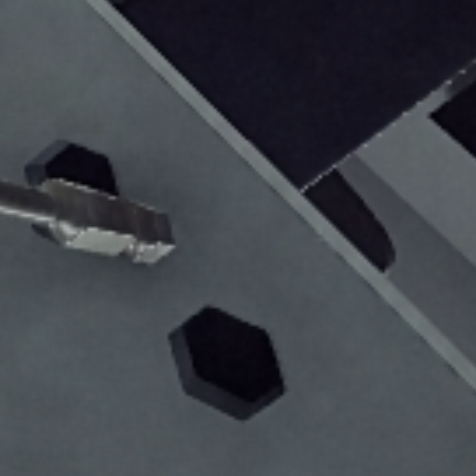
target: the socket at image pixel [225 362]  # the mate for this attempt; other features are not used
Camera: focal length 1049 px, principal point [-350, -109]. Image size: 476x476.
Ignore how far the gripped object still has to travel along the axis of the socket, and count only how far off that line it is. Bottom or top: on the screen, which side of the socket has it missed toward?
top
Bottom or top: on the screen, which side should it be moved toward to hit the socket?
bottom
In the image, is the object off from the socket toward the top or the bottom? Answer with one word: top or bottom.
top
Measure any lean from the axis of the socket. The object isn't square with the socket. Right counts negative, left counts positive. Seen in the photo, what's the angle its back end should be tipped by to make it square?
-10.3°
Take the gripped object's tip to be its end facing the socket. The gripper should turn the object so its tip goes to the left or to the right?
So the tip goes to the left.
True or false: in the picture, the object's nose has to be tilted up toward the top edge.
True
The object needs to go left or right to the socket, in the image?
Right
